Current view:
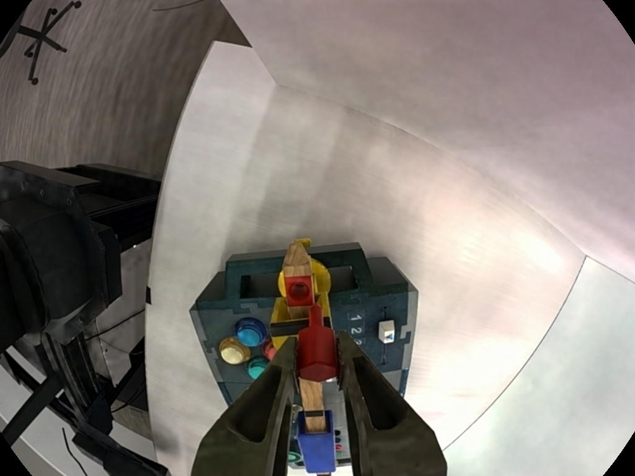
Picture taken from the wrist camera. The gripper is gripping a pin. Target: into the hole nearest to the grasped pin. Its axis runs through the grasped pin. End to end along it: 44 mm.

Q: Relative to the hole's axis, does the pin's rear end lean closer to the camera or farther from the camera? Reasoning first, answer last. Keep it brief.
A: If it were straight, the pin would be seen about 30° from end-on
It's seen about 45° from end-on
Its rear end leans 45 - 30 = 15° farther from the camera, so its leading end points closer to the camera
=> farther
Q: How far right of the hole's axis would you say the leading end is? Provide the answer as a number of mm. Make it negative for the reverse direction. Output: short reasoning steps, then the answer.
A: Leading end at (315,304), hole at (299,291)
Gap along the axis ≈ 10.7 mm
Pushed straight in, it lands at (315,295)
Its miss has a component of 16.5 px right
Scale that way ≈ 1.71 px/mm
Offset = 16.5 / 1.71 = 9.6 mm
=> 9.6
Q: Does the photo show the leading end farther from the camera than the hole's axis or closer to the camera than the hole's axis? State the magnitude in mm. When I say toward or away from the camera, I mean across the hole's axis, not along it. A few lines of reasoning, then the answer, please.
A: Leading end at (315,304), hole at (299,291)
Gap along the axis ≈ 10.7 mm
Pushed straight in, it lands at (315,295)
Its miss has a component of 3.0 px farther from the camera
Scale that way ≈ 1.5 px/mm
Offset = 3.0 / 1.5 = 2.0 mm
=> farther, 2.0 mm
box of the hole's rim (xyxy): [289, 282, 308, 300]
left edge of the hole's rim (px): (289,291)
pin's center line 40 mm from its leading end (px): (317,366)
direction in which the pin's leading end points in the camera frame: [-0.03, -0.50, 0.87]
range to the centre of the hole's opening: 15.1 cm
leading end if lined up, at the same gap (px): (298,300)
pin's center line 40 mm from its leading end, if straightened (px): (317,351)
